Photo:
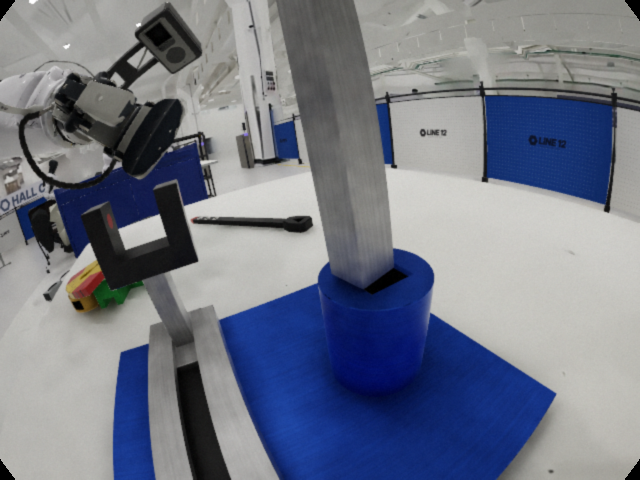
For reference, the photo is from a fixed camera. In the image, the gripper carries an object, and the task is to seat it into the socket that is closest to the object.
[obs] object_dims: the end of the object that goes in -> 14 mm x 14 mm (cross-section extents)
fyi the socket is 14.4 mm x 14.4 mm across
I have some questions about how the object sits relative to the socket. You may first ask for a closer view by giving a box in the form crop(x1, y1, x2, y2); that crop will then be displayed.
crop(270, 130, 530, 390)
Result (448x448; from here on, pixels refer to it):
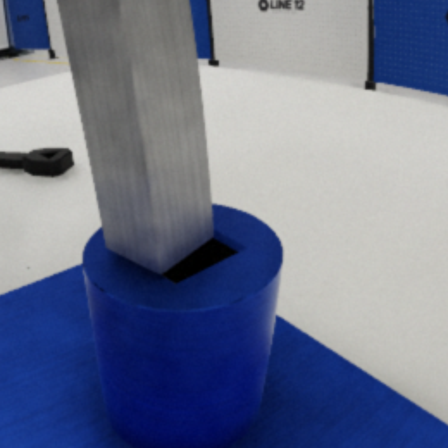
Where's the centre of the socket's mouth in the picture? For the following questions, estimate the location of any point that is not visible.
(182, 246)
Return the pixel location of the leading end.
(160, 243)
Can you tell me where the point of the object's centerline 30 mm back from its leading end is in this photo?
(135, 74)
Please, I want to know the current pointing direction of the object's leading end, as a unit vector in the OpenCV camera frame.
[0.19, 0.89, 0.41]
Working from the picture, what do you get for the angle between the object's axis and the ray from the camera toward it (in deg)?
57.4°
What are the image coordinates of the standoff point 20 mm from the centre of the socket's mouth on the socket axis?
(178, 138)
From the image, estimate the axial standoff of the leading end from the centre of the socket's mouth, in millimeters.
1.2 mm
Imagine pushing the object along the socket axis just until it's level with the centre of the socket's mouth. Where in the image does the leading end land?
(160, 249)
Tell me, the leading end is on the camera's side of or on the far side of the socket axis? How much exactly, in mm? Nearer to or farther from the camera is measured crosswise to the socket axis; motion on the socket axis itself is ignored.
Camera's side, 0.9 mm
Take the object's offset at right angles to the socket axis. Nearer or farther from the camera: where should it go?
farther
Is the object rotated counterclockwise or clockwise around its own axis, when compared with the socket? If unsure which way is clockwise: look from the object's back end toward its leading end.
Counterclockwise
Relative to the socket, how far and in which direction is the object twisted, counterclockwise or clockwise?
It's twisted 9.4° counterclockwise.
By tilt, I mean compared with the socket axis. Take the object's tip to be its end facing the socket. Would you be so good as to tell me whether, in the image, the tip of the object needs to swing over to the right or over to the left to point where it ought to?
It needs to swing 3.6° over to the left.
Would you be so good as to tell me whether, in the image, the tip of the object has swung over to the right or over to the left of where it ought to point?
It has swung 3.6° over to the right.
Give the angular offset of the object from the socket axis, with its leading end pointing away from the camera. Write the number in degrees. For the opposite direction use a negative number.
1.4
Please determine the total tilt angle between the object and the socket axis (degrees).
3.8°
